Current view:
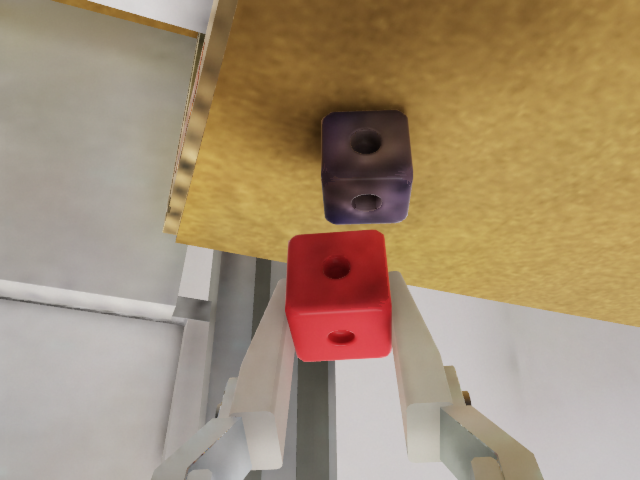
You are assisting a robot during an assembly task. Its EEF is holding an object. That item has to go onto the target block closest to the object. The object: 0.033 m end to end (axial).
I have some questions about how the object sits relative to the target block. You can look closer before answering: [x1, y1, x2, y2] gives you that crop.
[240, 140, 530, 430]
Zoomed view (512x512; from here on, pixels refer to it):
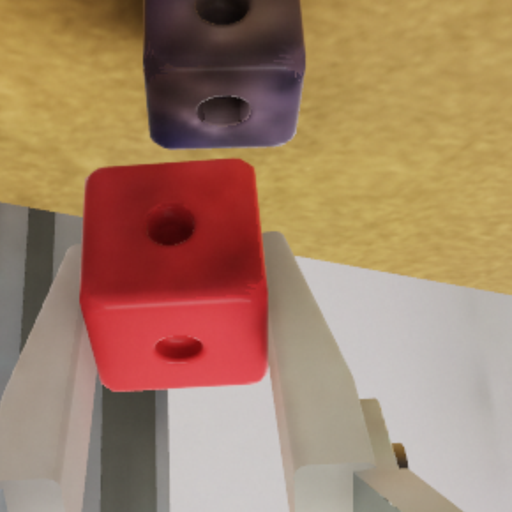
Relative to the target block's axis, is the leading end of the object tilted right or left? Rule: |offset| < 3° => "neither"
neither
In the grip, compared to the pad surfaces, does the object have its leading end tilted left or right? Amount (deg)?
0°
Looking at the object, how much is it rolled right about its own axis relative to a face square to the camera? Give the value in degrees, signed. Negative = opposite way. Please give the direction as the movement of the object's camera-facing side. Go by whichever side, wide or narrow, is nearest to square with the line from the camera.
-3
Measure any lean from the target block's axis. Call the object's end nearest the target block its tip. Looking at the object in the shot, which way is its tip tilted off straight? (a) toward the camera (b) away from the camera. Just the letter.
b
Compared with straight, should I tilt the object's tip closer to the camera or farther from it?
Closer to the camera.
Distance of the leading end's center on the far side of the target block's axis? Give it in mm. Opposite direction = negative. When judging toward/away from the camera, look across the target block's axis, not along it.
-2
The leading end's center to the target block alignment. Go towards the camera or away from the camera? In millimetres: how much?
Away, 2 mm
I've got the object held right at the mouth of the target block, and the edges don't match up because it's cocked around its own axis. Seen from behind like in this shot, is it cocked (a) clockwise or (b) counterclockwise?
b
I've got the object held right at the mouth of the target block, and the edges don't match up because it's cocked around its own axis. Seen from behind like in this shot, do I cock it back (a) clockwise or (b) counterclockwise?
a
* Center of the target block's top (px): (224, 112)
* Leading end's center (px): (174, 209)
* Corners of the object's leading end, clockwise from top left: (85, 163), (252, 151), (254, 251), (106, 260)
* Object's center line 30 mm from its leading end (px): (178, 334)
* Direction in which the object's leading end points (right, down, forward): [0.00, -0.76, 0.65]
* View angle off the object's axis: 51°
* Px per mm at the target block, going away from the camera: 2.5
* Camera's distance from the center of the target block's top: 21.6 cm
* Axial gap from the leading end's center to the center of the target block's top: 25 mm
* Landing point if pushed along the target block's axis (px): (172, 109)
